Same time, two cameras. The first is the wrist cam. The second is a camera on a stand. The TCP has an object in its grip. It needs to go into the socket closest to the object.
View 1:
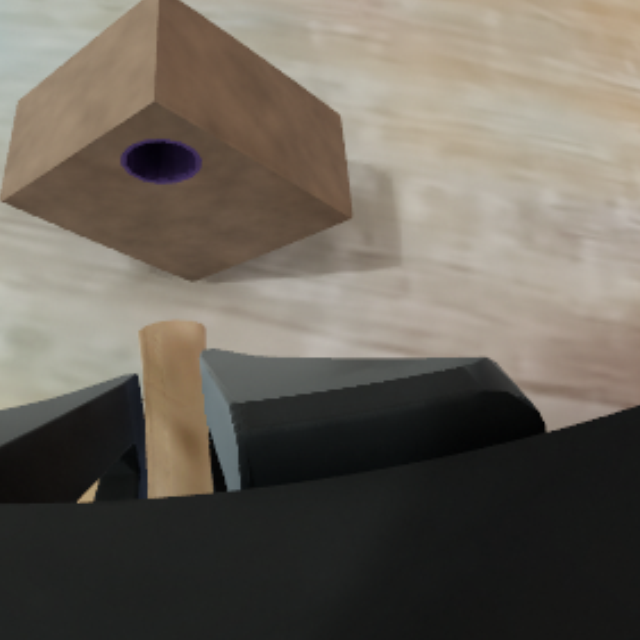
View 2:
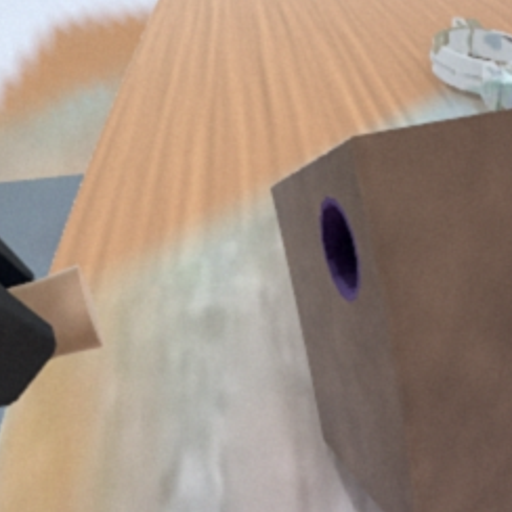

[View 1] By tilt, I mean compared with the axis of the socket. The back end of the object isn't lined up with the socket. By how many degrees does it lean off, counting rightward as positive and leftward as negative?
+7°

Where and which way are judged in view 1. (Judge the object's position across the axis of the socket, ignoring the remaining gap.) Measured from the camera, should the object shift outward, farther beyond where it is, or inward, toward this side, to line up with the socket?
Outward

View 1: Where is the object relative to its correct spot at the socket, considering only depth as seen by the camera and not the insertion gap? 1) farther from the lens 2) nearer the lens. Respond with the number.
2

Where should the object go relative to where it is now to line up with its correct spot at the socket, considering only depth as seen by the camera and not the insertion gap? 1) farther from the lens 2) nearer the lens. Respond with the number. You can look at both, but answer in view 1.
1

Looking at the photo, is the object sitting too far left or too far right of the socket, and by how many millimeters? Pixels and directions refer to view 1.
Too far right, 3 mm
